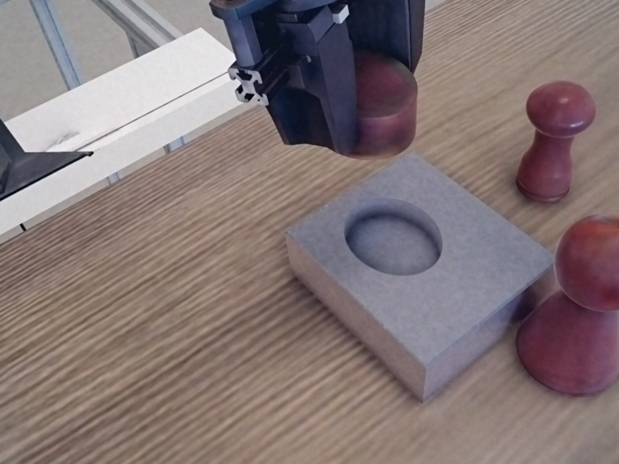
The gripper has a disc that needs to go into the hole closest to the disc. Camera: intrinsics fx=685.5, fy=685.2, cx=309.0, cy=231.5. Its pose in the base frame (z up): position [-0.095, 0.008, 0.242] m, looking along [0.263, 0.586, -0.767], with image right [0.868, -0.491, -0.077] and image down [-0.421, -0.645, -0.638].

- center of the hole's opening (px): (392, 234)
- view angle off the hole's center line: 39°
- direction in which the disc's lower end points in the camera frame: [0.07, 0.65, 0.75]
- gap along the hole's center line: 55.0 mm
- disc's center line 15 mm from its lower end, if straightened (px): (361, 89)
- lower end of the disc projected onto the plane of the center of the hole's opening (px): (364, 226)
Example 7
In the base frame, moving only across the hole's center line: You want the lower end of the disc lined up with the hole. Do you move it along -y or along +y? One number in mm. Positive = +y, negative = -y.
-9.9
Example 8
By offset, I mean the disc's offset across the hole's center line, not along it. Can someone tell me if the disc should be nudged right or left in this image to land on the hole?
It should be nudged right.
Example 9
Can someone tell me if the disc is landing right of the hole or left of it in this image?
It's landing left of it.
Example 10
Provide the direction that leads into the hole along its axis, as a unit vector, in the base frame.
[0.00, 0.00, -1.00]
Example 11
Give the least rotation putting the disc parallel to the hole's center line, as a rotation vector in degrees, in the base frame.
[1, -1, 0]
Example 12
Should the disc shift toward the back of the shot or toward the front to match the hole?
Toward the front
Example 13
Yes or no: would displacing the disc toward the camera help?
Yes
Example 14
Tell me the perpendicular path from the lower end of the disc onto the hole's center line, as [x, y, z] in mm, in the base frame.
[7.1, -9.9, 0.0]
